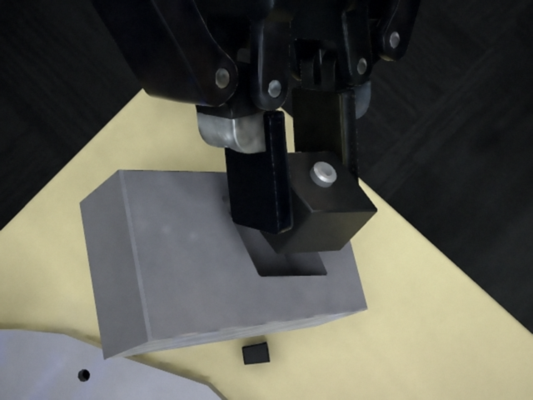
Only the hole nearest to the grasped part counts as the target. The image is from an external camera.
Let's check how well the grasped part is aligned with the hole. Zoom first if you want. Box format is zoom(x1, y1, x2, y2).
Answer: zoom(160, 120, 360, 320)
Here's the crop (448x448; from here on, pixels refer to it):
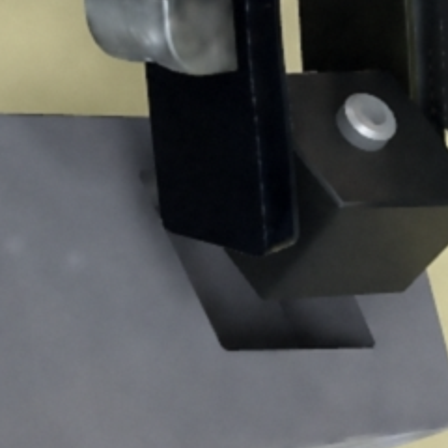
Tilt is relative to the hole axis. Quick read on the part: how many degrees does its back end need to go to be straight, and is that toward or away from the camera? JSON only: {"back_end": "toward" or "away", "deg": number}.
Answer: {"back_end": "away", "deg": 2}
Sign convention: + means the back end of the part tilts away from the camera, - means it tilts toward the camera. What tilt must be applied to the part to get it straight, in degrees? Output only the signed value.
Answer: +2
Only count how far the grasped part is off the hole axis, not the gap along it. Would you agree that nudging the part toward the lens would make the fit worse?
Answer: No
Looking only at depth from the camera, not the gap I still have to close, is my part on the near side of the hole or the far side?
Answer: It's on the far side.
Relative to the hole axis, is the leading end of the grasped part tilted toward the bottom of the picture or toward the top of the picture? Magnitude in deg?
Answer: down, 16°
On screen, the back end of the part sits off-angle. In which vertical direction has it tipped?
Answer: Up
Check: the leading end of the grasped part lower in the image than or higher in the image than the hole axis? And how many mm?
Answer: higher, 1.8 mm
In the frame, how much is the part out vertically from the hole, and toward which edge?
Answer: 1.8 mm, toward the top edge
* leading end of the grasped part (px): (286, 235)
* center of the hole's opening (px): (261, 262)
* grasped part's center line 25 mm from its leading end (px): (367, 137)
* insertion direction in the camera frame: [-0.59, 0.34, 0.74]
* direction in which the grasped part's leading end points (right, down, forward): [-0.42, 0.56, 0.71]
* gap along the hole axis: 6.4 mm
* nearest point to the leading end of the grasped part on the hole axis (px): (286, 249)
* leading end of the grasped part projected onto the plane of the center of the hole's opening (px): (260, 248)
